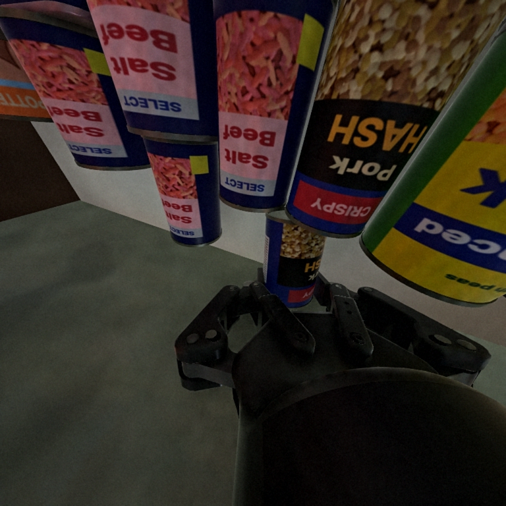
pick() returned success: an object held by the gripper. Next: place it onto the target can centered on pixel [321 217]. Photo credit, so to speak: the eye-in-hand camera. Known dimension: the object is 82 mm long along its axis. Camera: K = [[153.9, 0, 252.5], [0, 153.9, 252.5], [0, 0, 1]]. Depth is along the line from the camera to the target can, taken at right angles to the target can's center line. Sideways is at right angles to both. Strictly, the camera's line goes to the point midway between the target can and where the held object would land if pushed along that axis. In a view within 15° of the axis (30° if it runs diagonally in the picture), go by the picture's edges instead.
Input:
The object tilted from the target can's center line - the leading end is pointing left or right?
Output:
left
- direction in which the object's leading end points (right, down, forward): [0.02, -0.89, -0.45]
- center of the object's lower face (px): [297, 212]
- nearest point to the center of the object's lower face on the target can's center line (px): [318, 225]
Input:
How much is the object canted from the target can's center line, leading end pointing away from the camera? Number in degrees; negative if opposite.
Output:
11
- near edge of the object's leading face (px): [291, 220]
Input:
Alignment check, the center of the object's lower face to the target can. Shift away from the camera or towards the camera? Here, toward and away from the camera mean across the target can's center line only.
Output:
towards
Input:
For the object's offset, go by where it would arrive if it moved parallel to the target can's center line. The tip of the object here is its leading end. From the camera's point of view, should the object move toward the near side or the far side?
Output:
Toward the near side.
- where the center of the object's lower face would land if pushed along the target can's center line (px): [300, 205]
